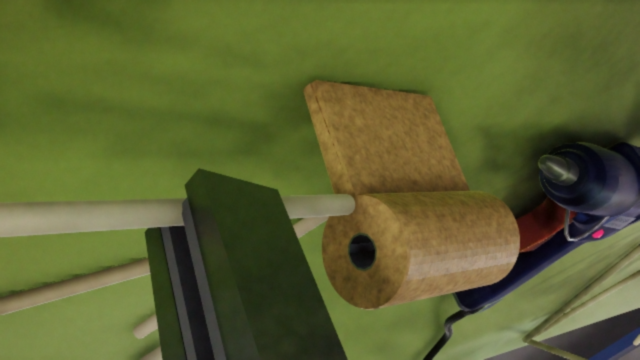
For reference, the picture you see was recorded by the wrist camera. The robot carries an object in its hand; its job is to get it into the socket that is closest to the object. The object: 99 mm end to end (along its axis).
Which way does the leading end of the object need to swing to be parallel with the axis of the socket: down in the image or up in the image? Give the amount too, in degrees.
0 degrees

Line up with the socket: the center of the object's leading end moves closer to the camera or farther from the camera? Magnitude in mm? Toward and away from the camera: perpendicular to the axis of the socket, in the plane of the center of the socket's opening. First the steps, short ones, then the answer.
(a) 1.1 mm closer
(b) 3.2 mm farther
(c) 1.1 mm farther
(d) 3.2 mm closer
Leading end at x=348, y=204, socket at x=362, y=251
Gap along the axis ≈ 1.7 mm
Pushed straight in, it lands at x=354, y=204
Its miss has a component of 3.9 px farther from the camera
Scale that way ≈ 3.64 px/mm
Offset = 3.9 / 3.64 = 1.1 mm
Final answer: a

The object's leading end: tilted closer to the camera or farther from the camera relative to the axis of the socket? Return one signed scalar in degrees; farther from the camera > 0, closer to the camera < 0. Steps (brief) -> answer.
If it were straight, the object would be seen about 43° from end-on
It's seen about 36° from end-on
Its rear end leans 43 - 36 = 7° closer to the camera, so its leading end points farther from the camera
Final answer: +7

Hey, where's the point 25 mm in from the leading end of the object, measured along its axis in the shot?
x=264, y=208

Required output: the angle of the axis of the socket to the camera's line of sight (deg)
42

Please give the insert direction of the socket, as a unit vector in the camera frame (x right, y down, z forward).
[0.71, -0.01, 0.71]

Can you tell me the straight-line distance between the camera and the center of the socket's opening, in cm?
14.0 cm

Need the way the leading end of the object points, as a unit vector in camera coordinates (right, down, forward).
[0.62, 0.00, 0.78]
